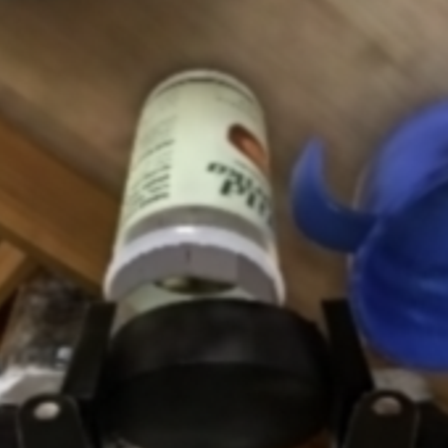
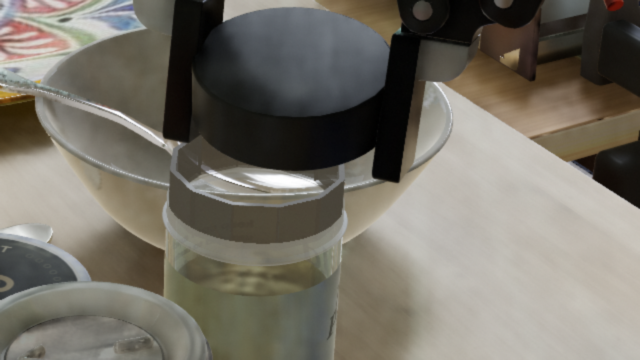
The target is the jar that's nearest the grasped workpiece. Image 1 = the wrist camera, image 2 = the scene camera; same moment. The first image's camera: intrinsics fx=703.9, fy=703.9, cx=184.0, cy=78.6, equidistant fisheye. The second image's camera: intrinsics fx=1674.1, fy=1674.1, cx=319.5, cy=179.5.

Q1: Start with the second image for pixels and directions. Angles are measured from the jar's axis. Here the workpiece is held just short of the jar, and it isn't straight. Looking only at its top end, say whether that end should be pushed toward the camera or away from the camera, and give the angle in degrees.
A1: Away from the camera, 9°
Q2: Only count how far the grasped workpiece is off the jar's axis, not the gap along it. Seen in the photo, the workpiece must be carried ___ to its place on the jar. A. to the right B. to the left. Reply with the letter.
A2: B
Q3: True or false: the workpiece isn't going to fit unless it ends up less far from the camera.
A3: True
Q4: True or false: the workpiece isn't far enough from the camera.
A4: False
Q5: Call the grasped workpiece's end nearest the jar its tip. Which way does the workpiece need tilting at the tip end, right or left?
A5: Left
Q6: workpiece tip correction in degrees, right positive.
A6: -2
